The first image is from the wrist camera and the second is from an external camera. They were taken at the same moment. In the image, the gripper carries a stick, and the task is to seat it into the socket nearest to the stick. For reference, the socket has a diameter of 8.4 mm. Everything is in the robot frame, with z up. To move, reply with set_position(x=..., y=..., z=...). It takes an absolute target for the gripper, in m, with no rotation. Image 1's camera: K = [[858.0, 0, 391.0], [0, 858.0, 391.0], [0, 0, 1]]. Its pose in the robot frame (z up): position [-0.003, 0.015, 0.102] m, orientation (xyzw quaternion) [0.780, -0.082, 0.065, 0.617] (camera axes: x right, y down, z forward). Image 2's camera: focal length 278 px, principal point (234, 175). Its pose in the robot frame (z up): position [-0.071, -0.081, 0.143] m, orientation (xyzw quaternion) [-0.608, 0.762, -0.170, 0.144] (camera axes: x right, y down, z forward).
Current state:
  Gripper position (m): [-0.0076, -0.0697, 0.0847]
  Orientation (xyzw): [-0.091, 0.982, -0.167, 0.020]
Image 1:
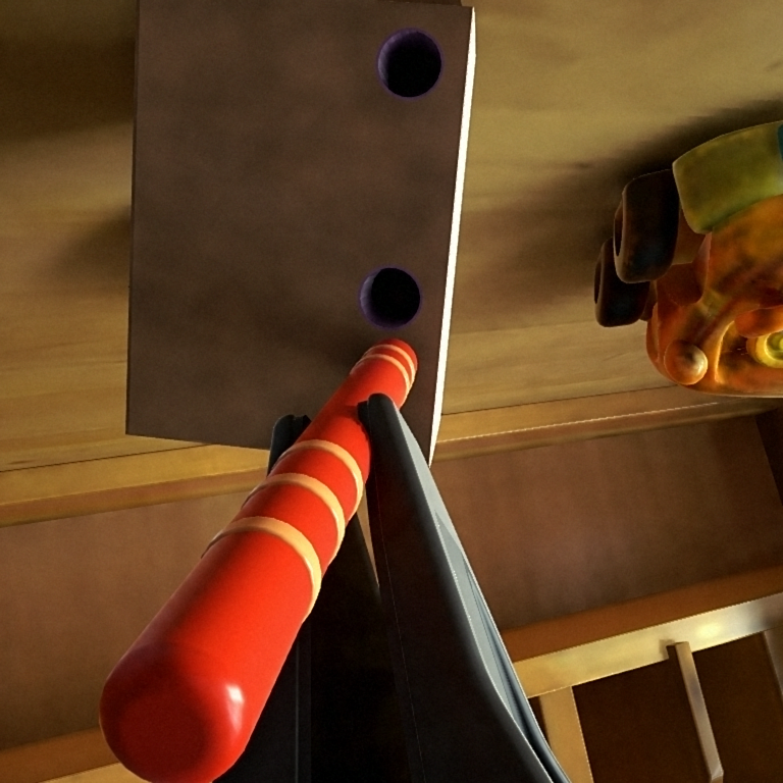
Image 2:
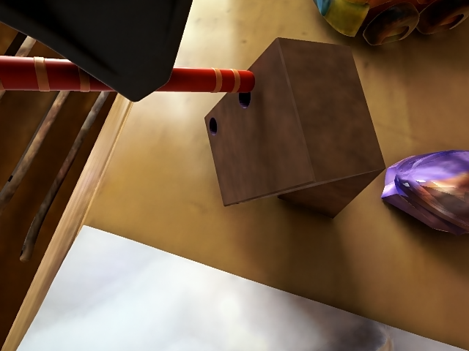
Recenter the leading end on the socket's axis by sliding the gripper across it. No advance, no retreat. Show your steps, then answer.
Now at [-0.0076, -0.0697, 0.0847]
Move by [0.0013, 0.0035, -0.0080]
x: -0.0076 + 0.0013 = -0.0063
y: -0.0697 + 0.0035 = -0.0662
z: 0.0847 - 0.0080 = 0.0767
So: set_position(x=-0.0063, y=-0.0662, z=0.0767)
